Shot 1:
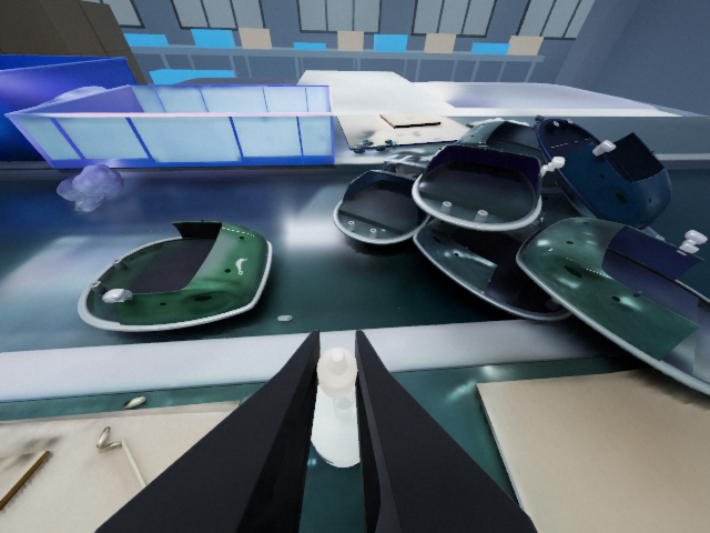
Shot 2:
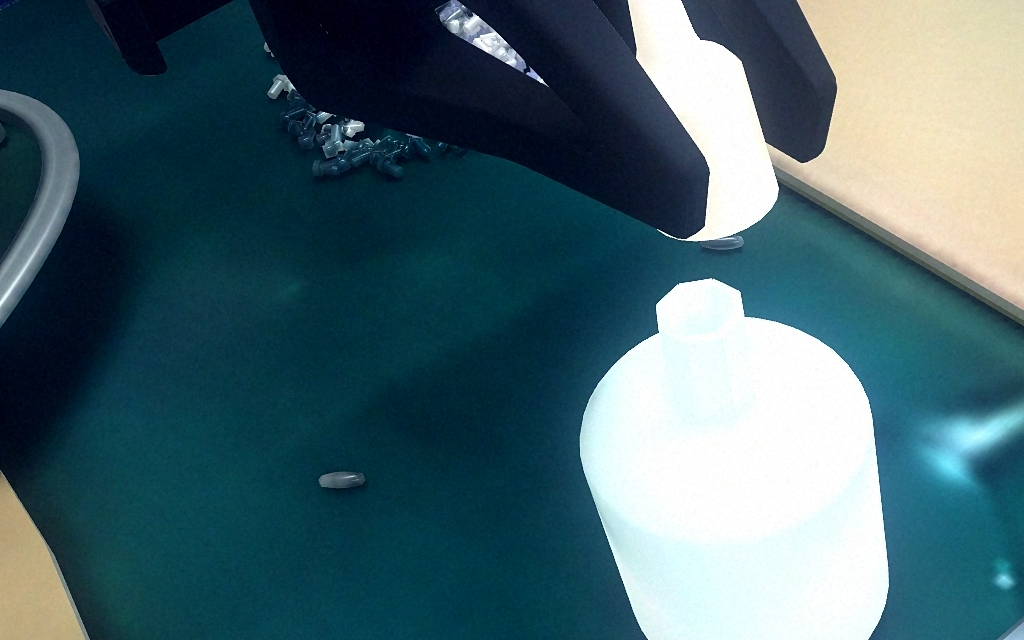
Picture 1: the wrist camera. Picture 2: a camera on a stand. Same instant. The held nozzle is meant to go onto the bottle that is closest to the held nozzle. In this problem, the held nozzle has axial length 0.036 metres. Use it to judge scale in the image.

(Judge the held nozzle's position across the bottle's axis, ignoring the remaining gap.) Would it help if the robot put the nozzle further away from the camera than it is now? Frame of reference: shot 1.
No
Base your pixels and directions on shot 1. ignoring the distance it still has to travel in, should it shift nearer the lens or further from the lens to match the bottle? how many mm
nearer the lens, 3.6 mm
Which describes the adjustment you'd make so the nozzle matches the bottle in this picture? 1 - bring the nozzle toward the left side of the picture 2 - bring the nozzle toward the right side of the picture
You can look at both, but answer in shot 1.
2
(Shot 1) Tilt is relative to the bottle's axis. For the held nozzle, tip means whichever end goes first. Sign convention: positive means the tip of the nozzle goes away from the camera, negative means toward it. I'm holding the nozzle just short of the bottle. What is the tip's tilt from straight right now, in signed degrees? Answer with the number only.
7
